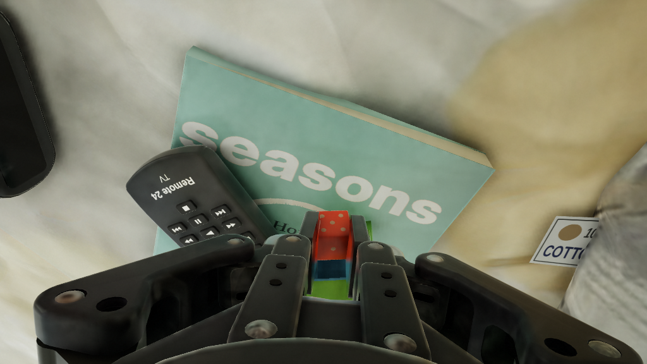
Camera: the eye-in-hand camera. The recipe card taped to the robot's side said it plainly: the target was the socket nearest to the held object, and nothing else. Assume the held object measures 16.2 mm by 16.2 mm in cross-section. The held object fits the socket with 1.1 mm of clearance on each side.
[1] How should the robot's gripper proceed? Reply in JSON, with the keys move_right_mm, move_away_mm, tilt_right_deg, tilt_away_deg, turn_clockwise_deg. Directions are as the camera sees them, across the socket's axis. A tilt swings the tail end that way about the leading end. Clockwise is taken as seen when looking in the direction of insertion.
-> {"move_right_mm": -0.9, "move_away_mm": -2.7, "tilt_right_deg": -16, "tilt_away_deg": -9, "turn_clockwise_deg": 7}

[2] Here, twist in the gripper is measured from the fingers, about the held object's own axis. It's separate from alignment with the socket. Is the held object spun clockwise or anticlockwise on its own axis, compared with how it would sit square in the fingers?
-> anticlockwise
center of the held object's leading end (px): (330, 247)
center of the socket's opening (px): (332, 259)
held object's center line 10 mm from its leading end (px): (331, 232)
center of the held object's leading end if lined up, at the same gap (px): (330, 252)
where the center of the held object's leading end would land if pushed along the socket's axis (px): (333, 254)
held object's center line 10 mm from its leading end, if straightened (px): (326, 236)
